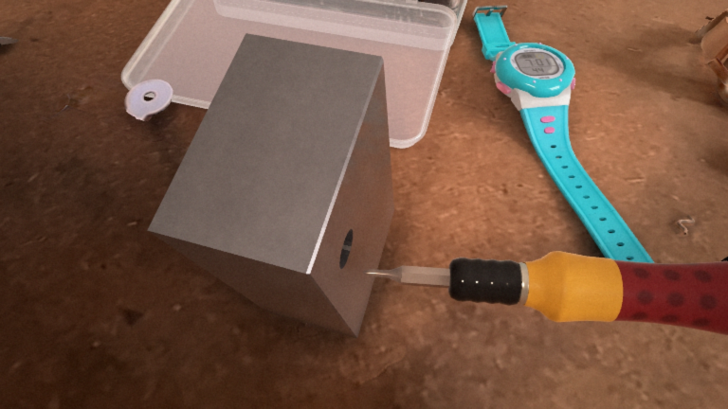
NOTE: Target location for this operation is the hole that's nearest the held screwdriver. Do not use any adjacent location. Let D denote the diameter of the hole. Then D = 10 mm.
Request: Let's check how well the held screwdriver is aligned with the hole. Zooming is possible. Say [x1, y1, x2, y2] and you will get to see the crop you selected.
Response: [270, 190, 470, 390]
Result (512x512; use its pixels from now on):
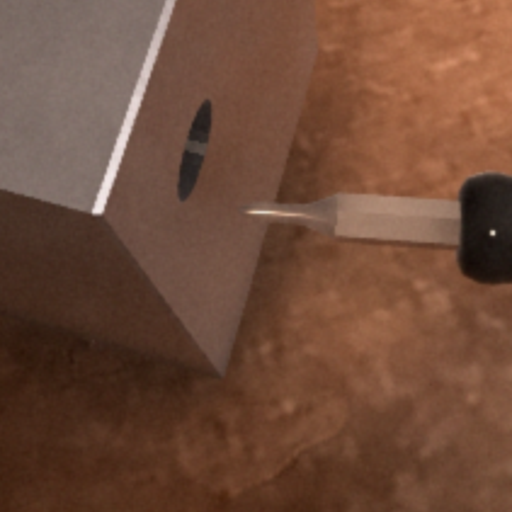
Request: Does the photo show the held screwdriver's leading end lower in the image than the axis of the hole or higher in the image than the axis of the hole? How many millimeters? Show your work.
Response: Leading end at (238, 210), hole at (195, 150)
Gap along the axis ≈ 5.6 mm
Pushed straight in, it lands at (180, 195)
Its miss has a component of 47.1 px down in the image
Scale that way ≈ 10.82 px/mm
Offset = 47.1 / 10.82 = 4.4 mm
=> lower, 4.4 mm
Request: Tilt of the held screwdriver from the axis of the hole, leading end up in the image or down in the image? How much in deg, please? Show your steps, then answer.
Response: Leading end at (238, 210)
20 mm back along its center line: (459, 226)
If it were straight, that would be at (454, 267)
The difference has a component of 41.8 px up in the image
At about 11.34 px/mm, that's 41.8 / 11.34 = 3.7 mm
Its rear end leans asin(3.7 / 20) = 11° that way, so its leading end points down in the image
=> down, 11 degrees
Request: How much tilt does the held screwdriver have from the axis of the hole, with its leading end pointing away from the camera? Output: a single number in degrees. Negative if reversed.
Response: -4
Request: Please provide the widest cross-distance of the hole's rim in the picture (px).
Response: 106 px
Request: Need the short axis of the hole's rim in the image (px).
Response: 22 px
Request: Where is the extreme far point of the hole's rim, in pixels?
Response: (205, 153)
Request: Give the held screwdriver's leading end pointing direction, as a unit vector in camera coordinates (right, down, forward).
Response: [-0.99, -0.05, 0.10]
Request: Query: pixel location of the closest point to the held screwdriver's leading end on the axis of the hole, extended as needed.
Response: (252, 165)
